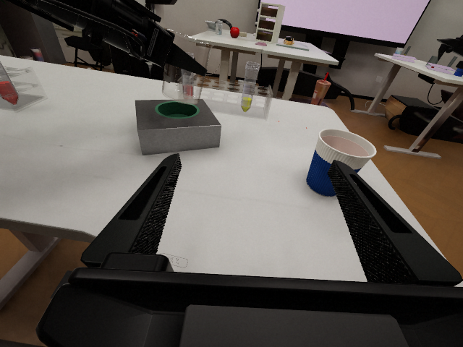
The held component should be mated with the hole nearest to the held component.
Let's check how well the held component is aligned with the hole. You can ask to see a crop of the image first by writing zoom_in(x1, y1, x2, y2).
zoom_in(120, 20, 250, 150)
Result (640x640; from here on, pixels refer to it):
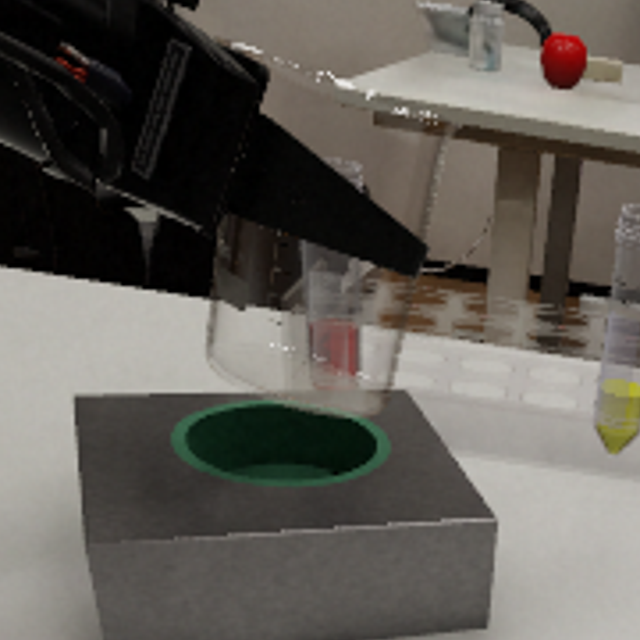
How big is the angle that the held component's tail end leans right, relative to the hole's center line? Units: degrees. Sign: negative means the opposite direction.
12
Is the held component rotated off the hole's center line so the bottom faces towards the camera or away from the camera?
towards
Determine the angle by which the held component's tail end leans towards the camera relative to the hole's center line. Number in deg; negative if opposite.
-4
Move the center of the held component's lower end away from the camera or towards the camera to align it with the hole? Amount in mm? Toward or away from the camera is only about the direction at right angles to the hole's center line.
Hard to tell from this view: somewhere between 16.0 mm towards and 1.0 mm towards. A closer look or another angle would help.
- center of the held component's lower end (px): (298, 384)
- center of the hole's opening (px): (282, 439)
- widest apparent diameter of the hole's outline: 191 px
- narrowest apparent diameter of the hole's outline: 76 px
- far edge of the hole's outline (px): (281, 404)
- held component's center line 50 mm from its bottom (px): (321, 246)
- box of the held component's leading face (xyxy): [207, 352, 384, 420]
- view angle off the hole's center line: 67 degrees
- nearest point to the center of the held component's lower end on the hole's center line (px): (279, 387)
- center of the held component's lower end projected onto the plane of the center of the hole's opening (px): (300, 436)
